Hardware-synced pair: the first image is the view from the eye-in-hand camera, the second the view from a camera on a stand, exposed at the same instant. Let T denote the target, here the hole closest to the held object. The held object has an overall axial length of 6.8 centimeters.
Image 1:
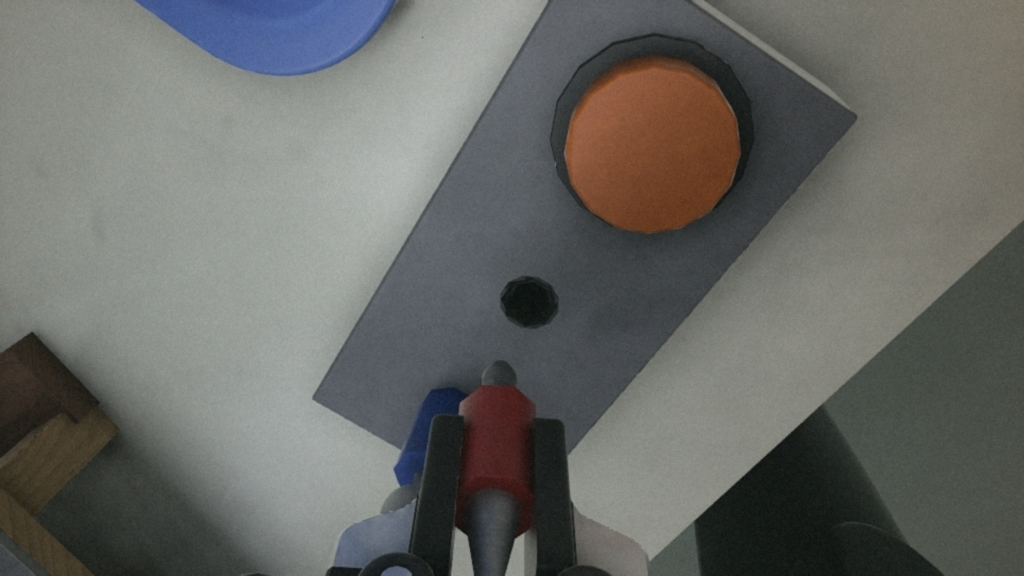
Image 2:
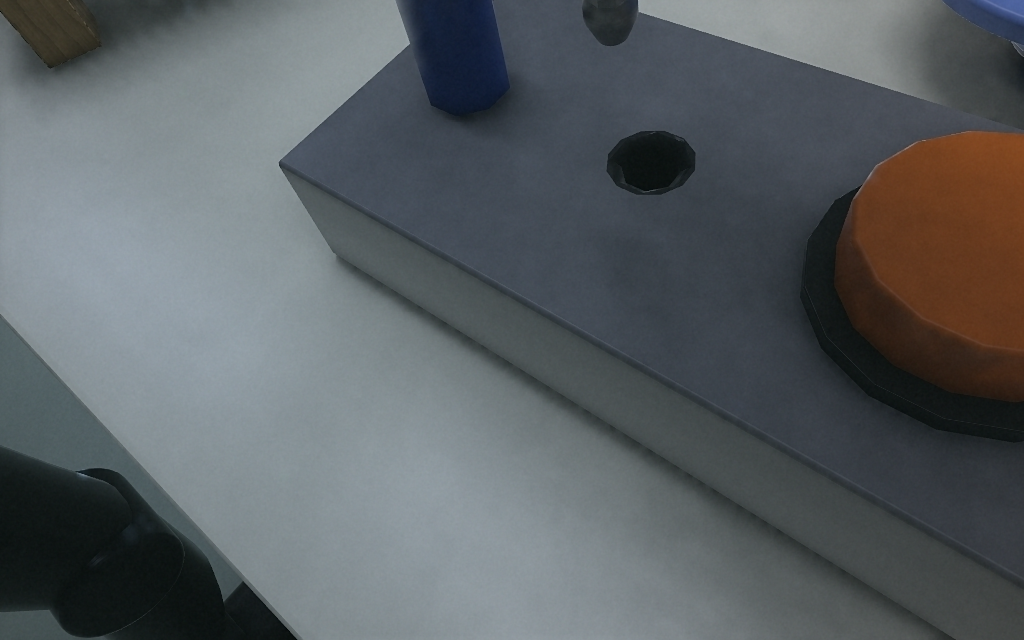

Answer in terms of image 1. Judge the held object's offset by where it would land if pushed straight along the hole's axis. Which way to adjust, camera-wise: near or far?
Near.
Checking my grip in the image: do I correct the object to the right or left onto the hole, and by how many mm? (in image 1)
Right, 2.5 mm
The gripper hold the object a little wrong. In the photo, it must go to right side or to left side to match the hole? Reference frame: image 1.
Right side
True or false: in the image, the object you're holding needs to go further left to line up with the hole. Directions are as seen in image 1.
False
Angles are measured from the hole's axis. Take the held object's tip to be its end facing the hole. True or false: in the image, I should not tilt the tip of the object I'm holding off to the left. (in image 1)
True
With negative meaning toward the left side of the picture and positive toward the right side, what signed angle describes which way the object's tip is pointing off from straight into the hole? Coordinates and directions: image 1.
-7.3°
